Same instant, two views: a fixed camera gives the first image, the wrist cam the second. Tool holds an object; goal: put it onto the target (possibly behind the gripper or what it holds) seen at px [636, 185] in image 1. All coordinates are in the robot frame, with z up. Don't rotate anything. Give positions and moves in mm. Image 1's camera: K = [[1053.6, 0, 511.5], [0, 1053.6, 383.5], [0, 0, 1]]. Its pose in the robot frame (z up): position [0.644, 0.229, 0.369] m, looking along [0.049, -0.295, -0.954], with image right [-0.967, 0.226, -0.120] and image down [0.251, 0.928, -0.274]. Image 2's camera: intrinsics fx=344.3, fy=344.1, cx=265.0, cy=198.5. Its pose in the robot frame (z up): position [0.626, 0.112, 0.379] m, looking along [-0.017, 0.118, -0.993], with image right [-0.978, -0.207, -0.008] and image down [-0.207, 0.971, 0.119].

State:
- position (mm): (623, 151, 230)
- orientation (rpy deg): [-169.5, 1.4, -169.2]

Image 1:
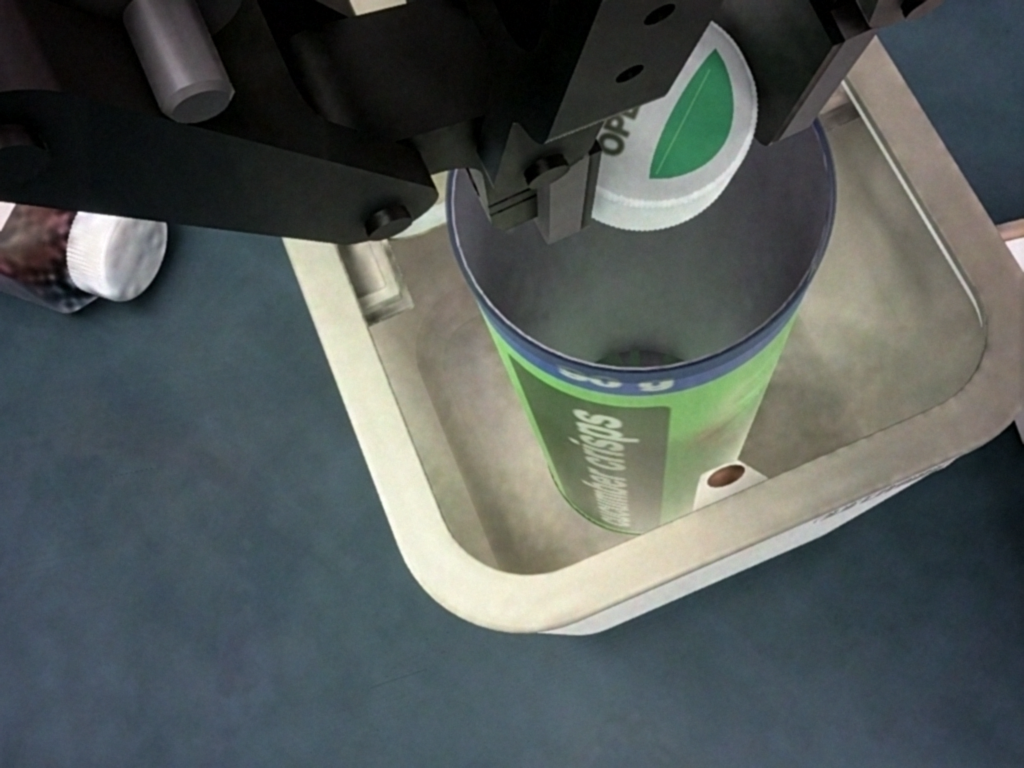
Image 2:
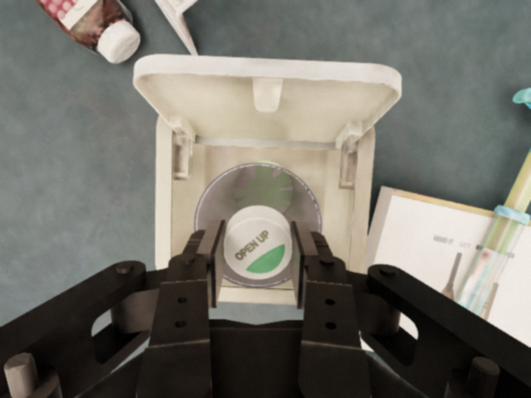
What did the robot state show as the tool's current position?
(623, 151, 230)

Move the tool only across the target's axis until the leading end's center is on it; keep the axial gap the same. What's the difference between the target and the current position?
(1, 0, 0)

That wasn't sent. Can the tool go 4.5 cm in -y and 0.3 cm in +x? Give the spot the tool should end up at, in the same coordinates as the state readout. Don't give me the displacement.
(626, 106, 230)
